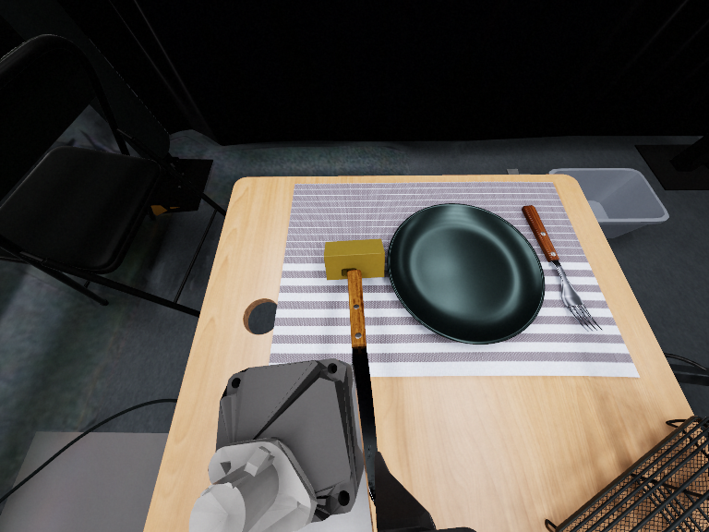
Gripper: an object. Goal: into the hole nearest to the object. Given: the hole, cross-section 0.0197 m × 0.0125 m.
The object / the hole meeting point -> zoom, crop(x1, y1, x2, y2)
crop(310, 220, 410, 320)
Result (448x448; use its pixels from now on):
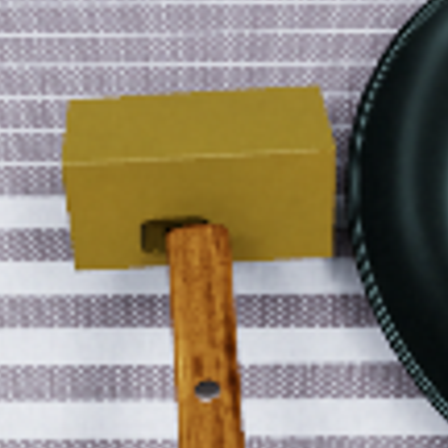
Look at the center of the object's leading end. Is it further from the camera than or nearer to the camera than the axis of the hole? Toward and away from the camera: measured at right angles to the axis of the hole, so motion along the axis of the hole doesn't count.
nearer
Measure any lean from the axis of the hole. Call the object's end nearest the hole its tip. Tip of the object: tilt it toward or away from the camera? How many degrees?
Away, 6.8°
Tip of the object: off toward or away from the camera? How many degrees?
Toward, 6.8°
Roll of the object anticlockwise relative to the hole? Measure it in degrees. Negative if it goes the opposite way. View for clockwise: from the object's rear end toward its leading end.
+2.7
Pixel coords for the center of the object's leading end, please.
(197, 233)
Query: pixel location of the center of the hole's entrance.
(175, 236)
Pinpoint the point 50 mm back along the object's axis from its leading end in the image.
(208, 380)
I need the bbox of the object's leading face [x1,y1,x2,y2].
[170, 220, 224, 246]
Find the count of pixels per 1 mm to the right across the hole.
3.6
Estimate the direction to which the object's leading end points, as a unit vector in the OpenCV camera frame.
[-0.05, -0.66, 0.75]
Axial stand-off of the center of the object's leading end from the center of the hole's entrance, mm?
11.5 mm
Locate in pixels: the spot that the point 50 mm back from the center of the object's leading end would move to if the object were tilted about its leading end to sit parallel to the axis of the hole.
(204, 362)
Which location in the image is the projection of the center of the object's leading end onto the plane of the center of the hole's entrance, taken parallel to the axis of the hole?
(196, 208)
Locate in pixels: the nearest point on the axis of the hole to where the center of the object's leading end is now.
(176, 261)
